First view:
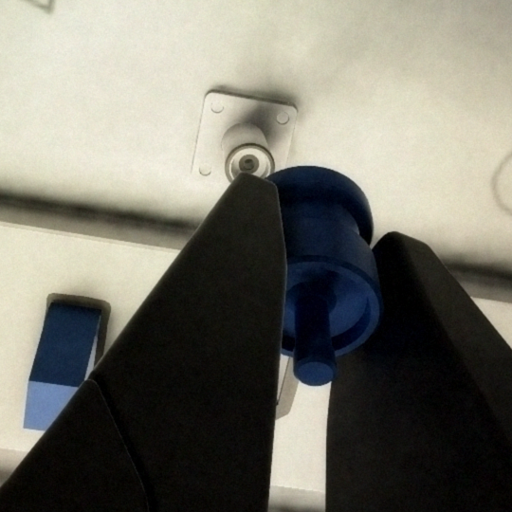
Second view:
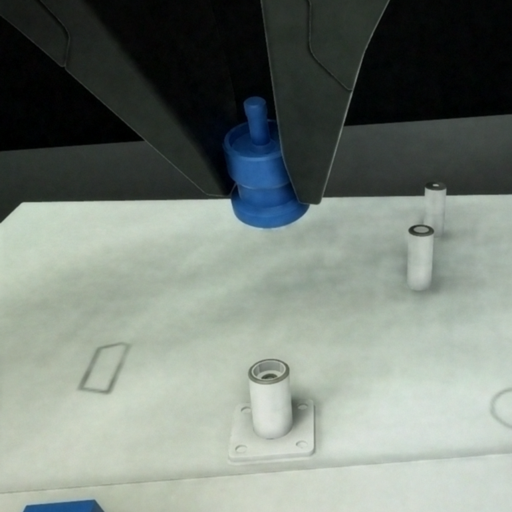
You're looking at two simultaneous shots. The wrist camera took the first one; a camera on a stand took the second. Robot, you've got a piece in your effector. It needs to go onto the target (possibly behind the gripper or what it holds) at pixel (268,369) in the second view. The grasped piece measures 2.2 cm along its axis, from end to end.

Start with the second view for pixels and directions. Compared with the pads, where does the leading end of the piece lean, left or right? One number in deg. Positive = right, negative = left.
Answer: 1
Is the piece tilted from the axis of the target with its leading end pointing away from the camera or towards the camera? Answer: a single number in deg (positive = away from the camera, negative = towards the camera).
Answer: 15
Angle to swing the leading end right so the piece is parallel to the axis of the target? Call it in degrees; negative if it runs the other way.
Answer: -5
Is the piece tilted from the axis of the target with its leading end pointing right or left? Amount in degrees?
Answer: 5 degrees right
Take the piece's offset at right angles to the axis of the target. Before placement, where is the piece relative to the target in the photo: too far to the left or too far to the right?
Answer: It's too far to the right.
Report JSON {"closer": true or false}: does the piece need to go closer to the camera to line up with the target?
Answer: {"closer": true}
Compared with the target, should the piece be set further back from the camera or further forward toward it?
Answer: Further forward
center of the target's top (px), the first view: (250, 168)
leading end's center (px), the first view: (305, 217)
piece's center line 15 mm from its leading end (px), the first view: (311, 312)
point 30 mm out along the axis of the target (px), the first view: (269, 241)
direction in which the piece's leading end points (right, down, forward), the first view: [0.09, -0.52, 0.85]
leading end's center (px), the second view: (272, 205)
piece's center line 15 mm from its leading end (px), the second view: (260, 138)
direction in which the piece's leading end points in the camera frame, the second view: [-0.02, 0.73, 0.68]
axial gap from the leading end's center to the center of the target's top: 34 mm
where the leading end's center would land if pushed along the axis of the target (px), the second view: (282, 354)
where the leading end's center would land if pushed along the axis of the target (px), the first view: (272, 139)
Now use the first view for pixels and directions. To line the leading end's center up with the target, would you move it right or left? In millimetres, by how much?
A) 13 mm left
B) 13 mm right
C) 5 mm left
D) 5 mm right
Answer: C
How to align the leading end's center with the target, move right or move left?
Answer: left
